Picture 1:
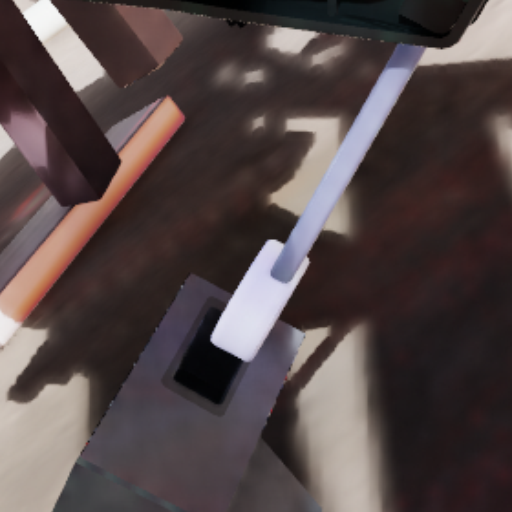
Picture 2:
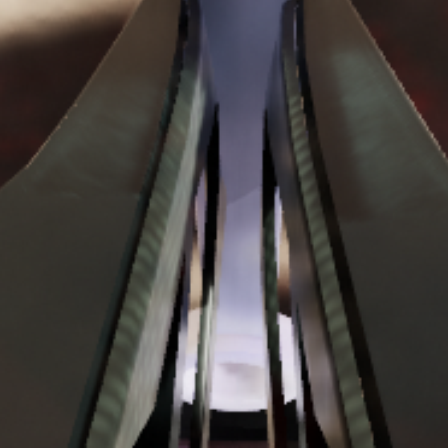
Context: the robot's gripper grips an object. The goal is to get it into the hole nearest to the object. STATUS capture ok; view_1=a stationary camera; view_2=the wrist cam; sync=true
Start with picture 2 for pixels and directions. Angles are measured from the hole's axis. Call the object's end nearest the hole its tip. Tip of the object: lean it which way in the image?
Left
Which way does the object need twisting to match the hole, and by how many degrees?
Counterclockwise, 3°
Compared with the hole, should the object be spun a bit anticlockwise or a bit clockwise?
anticlockwise
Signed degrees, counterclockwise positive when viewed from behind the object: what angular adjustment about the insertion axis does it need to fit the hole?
+3
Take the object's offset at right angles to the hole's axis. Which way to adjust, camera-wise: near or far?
Near.
